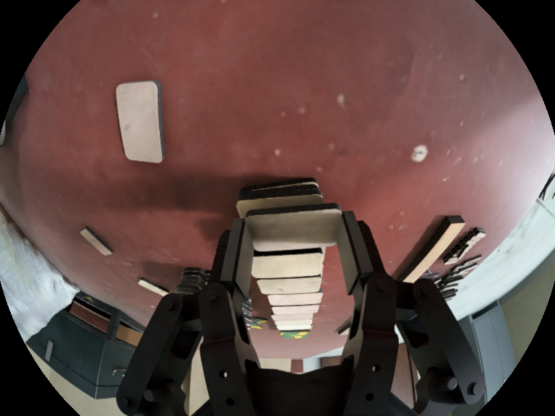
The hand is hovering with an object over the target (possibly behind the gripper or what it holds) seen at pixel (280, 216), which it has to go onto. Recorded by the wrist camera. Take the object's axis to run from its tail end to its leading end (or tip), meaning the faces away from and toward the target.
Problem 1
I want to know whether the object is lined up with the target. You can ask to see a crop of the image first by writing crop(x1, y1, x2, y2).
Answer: crop(220, 90, 450, 320)
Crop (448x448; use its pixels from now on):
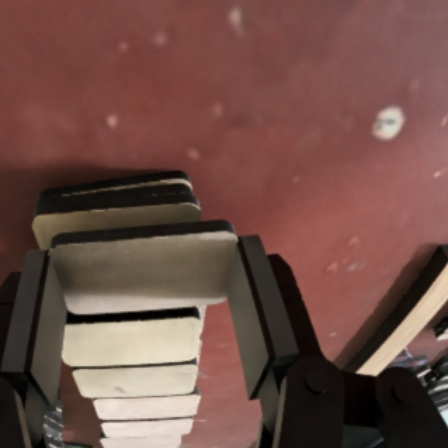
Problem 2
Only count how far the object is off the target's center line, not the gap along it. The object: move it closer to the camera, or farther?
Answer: Farther
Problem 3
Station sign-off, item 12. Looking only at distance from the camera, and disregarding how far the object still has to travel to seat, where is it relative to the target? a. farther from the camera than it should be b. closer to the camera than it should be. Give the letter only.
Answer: b
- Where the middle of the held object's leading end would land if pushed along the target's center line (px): (143, 241)
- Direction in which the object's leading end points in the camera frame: [0.02, -0.66, 0.75]
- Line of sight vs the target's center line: 45°
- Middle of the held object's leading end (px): (144, 265)
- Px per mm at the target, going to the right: 3.4
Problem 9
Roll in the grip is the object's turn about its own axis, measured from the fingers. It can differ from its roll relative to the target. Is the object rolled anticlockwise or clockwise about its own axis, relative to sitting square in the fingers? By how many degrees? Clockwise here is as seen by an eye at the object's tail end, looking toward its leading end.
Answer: Anticlockwise, 1°
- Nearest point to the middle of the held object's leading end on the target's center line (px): (119, 270)
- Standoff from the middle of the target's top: 9.3 mm
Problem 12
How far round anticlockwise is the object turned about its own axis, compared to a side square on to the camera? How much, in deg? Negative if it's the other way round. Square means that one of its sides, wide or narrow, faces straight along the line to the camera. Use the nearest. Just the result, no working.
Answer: 2
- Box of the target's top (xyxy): [27, 201, 202, 282]
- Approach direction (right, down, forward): [0.02, -0.68, 0.73]
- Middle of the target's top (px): (119, 246)
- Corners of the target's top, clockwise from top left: (27, 216), (202, 201), (198, 272), (51, 282)
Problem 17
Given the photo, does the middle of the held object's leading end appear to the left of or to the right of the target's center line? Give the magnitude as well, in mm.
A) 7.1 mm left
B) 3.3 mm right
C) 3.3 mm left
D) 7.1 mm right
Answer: D
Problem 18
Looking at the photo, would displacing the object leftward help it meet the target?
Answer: Yes
